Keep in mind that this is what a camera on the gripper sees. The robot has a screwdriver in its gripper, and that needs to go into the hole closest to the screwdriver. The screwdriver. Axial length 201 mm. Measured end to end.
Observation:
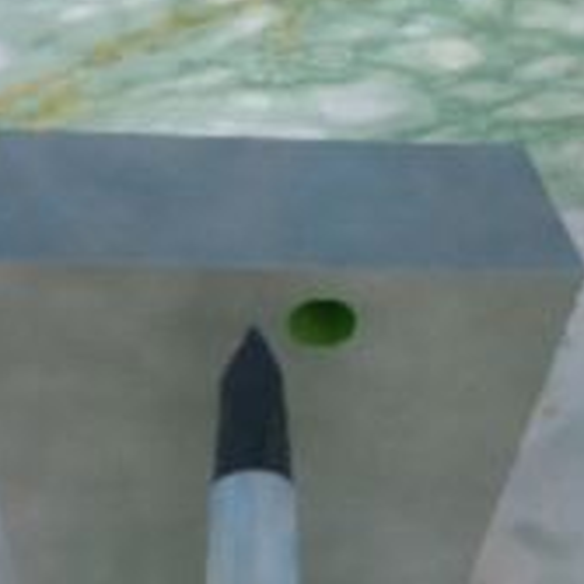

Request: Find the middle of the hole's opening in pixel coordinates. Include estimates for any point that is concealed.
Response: (322, 323)

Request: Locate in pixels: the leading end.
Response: (253, 329)

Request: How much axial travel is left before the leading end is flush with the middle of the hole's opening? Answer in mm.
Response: 6.1 mm

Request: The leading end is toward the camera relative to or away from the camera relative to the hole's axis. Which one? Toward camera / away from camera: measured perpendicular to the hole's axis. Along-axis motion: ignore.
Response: toward

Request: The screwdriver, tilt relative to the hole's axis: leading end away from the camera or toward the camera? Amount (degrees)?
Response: toward, 1°

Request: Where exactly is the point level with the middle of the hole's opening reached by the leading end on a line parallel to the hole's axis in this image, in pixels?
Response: (252, 279)

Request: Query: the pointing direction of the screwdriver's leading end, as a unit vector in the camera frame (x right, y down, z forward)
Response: [-0.01, -0.58, 0.82]
